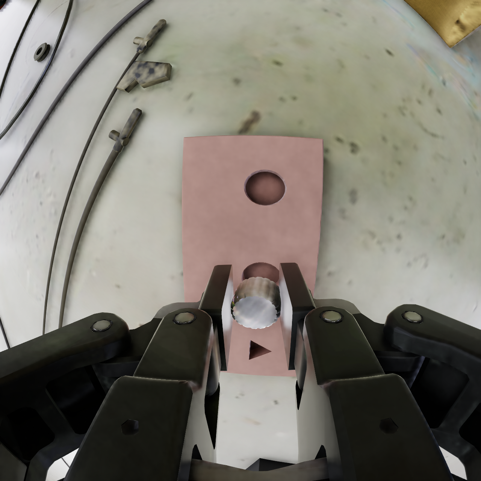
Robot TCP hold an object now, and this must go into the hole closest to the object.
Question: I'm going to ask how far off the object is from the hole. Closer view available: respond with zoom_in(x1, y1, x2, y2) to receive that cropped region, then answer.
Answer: zoom_in(200, 220, 310, 330)
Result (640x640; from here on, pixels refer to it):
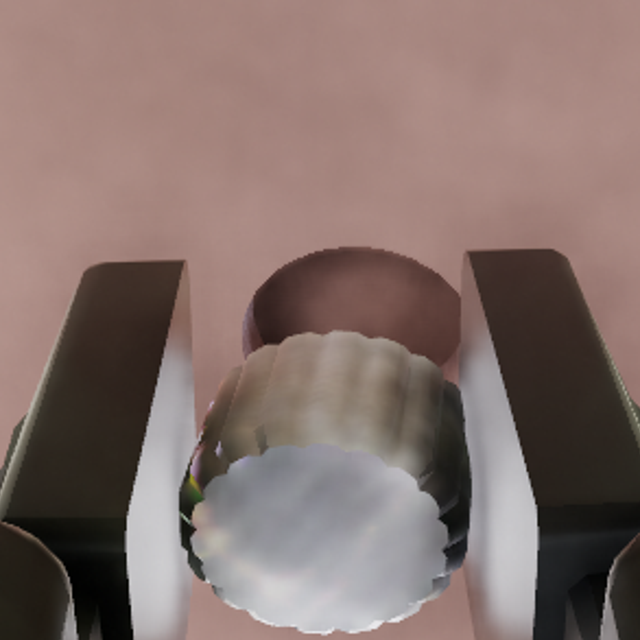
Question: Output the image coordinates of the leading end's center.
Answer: [340, 436]
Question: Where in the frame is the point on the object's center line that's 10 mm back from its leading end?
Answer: [330, 499]
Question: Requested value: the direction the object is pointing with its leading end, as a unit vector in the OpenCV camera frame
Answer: [0.13, -0.18, 0.97]
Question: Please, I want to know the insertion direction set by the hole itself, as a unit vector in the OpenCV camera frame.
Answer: [0.11, -0.18, 0.98]
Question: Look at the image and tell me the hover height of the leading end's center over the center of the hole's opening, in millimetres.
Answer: 25.0
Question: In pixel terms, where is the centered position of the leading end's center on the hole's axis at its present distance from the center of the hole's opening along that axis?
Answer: [348, 460]
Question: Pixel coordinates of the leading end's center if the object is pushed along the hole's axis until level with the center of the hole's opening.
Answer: [351, 322]
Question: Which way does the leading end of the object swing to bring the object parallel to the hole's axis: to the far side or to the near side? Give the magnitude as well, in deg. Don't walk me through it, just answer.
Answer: 0°
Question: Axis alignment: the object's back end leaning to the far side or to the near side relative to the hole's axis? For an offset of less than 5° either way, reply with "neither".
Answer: neither
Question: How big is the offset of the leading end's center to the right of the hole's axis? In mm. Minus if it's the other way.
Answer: -0.7
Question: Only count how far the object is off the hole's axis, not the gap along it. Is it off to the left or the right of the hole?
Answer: left
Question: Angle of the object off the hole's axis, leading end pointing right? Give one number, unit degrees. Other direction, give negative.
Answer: 1
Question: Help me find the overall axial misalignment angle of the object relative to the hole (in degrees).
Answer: 1
